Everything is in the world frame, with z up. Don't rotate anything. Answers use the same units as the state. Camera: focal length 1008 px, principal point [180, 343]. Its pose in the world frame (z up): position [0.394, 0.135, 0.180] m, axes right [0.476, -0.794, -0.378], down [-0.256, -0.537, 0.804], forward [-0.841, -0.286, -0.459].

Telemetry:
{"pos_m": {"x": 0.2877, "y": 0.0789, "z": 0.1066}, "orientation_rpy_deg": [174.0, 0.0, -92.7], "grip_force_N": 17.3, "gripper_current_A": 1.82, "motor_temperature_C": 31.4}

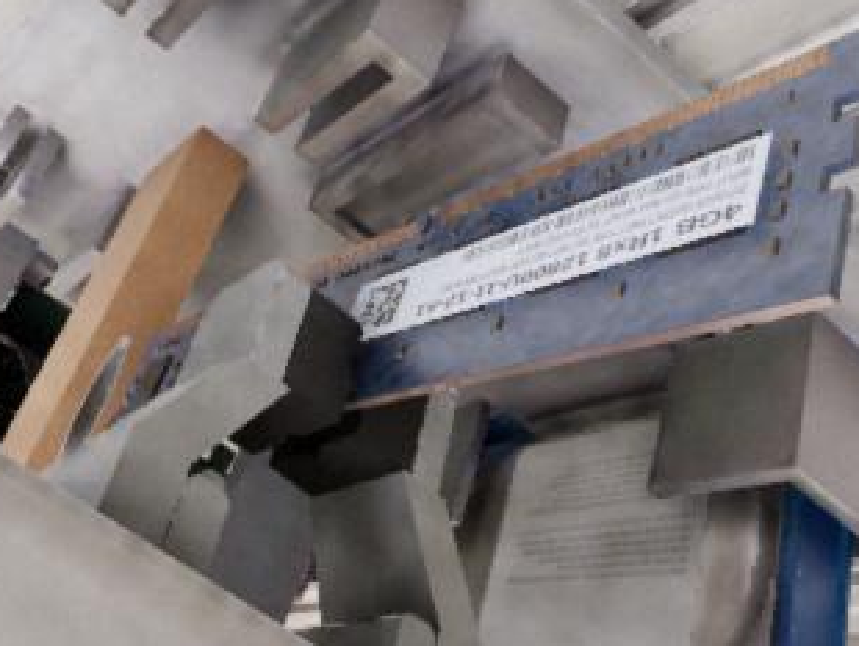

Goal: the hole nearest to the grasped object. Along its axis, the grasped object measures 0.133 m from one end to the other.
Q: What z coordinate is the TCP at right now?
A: 0.1066
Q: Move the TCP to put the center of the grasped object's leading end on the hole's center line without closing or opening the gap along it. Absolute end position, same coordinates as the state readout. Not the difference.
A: {"x": 0.2877, "y": 0.0809, "z": 0.1073}
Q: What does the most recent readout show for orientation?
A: [174.0, 0.0, -92.7]
